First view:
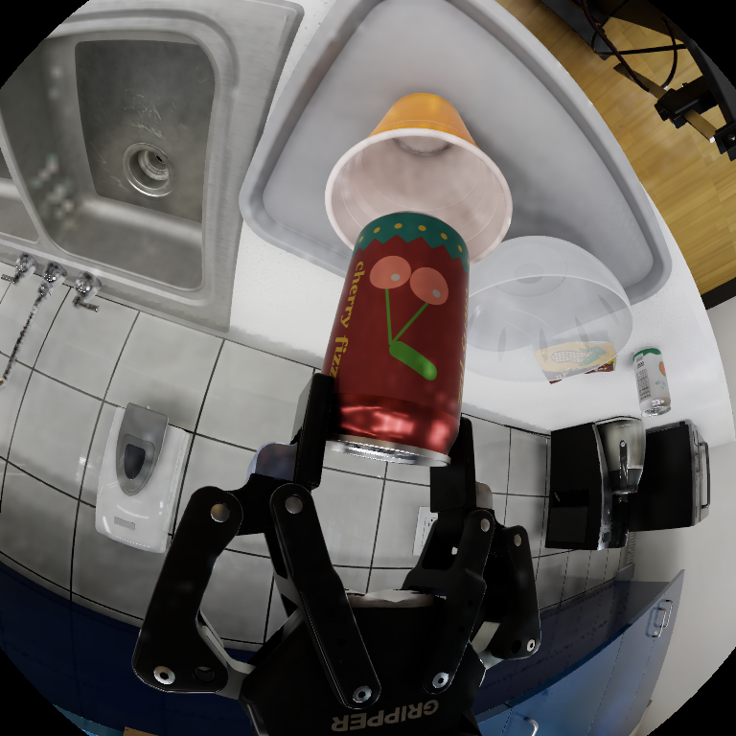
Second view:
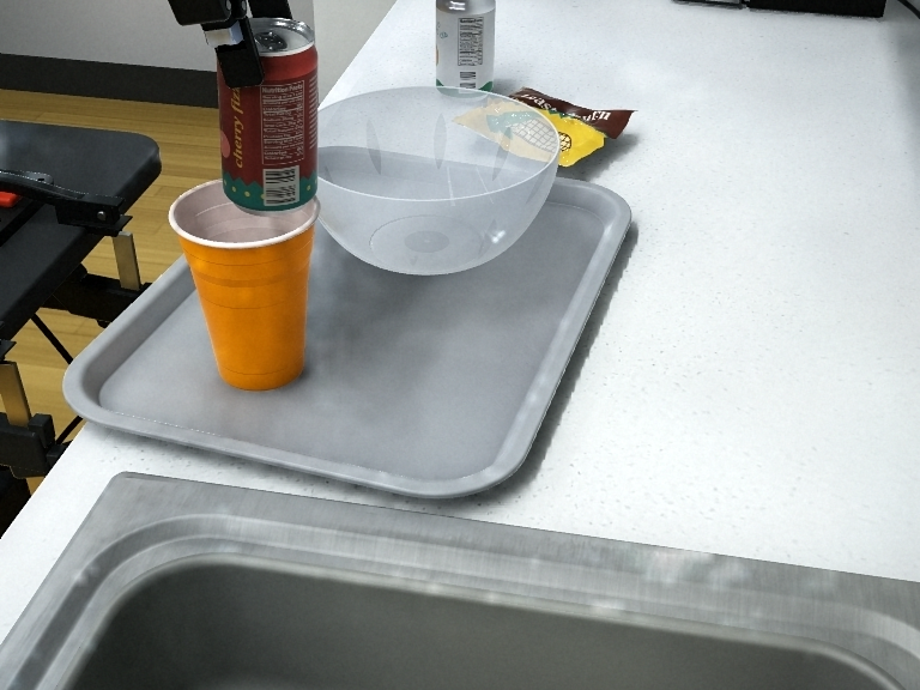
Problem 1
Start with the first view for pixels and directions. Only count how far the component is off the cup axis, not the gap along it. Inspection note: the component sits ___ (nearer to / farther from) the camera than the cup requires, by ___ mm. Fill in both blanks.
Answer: Farther from, 16.1 mm
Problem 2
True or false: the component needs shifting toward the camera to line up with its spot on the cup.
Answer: True
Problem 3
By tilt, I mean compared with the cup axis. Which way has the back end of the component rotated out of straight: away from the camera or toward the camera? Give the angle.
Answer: Away from the camera, 3°
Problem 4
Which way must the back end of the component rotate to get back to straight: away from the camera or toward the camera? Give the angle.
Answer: Toward the camera, 3°
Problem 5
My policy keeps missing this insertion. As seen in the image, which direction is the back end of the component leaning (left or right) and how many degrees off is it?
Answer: Left, 2 degrees
